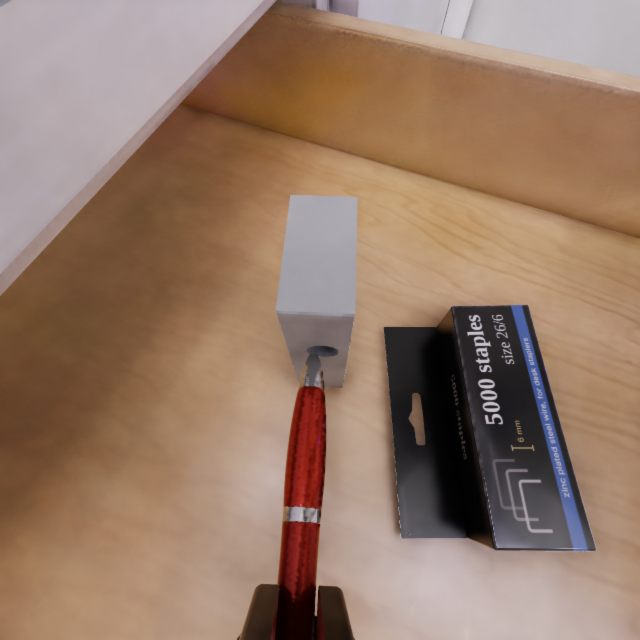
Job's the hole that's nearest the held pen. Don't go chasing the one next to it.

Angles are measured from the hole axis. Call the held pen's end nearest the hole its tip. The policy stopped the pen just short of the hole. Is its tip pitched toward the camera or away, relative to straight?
Its tip is pitched away from the camera.

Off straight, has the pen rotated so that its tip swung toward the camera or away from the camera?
Away from the camera

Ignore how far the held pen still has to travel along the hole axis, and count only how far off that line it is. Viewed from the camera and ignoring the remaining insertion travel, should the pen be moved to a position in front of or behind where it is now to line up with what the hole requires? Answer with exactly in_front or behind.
behind
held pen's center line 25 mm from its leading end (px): [309, 418]
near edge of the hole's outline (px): [323, 345]
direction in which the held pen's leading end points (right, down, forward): [0.06, -0.83, 0.55]
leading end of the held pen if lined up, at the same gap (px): [322, 357]
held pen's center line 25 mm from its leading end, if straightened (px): [309, 420]
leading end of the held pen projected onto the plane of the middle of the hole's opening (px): [314, 348]
